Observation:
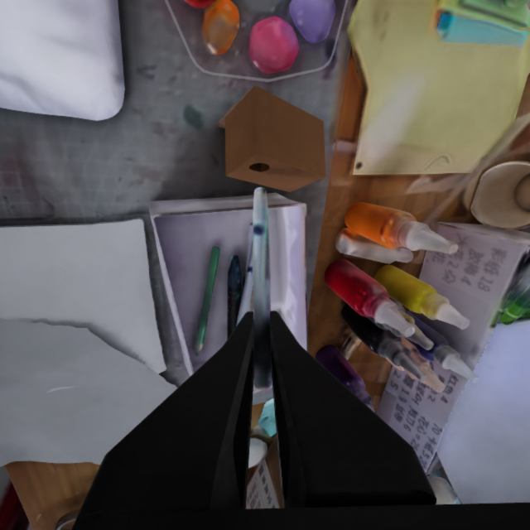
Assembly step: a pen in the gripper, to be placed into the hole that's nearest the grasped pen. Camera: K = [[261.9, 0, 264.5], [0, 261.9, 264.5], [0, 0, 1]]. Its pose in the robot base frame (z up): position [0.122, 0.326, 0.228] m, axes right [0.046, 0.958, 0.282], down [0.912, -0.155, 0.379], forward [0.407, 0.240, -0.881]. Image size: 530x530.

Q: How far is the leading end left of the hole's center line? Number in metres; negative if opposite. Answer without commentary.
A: -0.0001
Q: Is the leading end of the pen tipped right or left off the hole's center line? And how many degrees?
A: 0°
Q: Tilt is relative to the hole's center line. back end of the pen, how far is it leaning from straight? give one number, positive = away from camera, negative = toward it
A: -15°
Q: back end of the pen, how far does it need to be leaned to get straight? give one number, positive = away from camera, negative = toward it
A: +15°
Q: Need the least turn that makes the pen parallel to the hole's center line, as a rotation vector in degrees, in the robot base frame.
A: [0, 14, 4]
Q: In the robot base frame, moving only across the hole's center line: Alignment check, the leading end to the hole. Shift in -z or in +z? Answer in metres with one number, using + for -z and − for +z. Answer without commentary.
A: 0.0002
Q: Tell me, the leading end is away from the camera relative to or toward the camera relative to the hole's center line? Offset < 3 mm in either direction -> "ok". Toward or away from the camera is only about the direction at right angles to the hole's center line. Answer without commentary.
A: ok
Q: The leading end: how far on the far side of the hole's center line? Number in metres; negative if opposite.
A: -0.0002
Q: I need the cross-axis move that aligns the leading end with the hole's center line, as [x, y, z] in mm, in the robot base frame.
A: [0.1, 0.0, -0.2]
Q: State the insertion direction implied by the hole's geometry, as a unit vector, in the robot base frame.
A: [-0.88, 0.15, -0.44]
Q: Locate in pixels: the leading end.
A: [260, 189]
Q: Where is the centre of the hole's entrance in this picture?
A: [259, 167]
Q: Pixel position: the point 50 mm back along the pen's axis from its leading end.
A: [261, 278]
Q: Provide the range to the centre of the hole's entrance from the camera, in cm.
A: 15.2 cm
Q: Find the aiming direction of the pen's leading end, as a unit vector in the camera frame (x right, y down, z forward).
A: [-0.02, -0.95, 0.31]
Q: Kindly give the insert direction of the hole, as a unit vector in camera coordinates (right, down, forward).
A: [-0.03, -1.00, 0.07]
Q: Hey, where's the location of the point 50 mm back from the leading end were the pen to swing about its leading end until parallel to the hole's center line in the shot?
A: [262, 281]
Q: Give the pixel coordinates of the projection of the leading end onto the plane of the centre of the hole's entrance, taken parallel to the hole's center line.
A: [259, 167]
